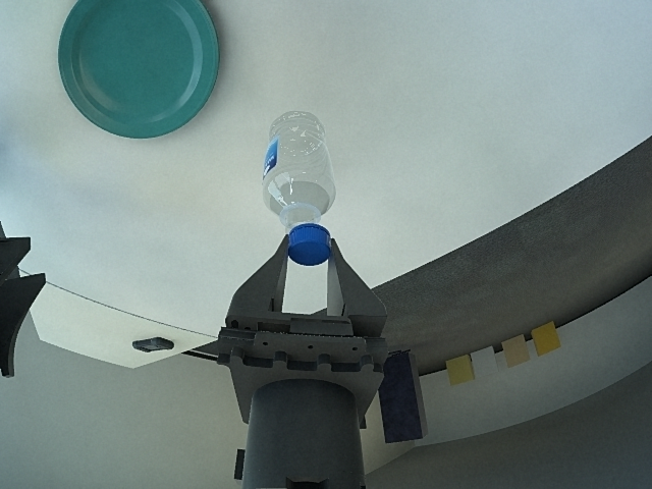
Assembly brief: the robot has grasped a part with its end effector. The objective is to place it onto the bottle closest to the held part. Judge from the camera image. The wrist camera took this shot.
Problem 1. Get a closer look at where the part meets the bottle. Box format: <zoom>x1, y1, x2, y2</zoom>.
<zoom>260, 160, 370, 270</zoom>
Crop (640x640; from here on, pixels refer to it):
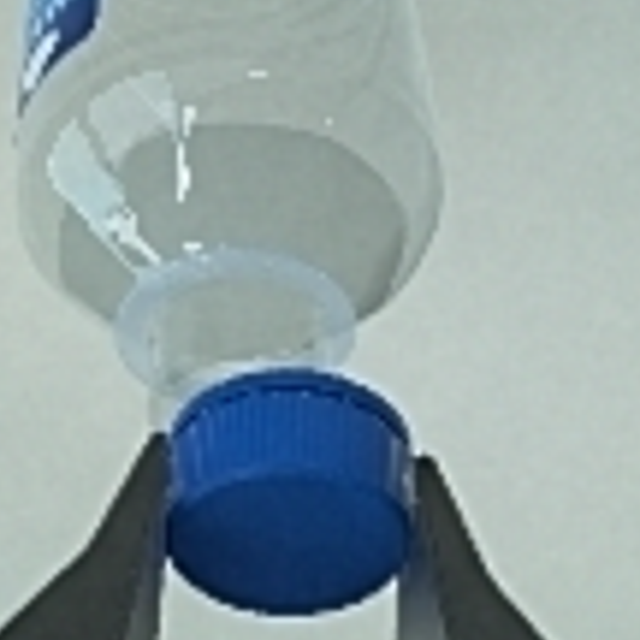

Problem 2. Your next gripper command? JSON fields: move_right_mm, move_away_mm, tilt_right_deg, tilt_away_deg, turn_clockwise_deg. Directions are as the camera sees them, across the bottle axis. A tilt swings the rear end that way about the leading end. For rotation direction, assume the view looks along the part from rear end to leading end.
{"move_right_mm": -5.8, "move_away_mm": 2.6, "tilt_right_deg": 4, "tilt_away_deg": 5, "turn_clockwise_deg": 0}
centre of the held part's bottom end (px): (289, 450)
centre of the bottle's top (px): (240, 411)
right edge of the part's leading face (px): (412, 449)
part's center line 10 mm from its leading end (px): (288, 515)
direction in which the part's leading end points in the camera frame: [-0.03, -0.78, 0.63]
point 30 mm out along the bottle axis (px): (251, 616)
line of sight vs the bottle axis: 53 degrees
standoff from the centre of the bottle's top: 8.6 mm
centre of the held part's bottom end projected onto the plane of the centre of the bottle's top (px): (285, 395)
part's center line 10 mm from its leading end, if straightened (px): (294, 518)
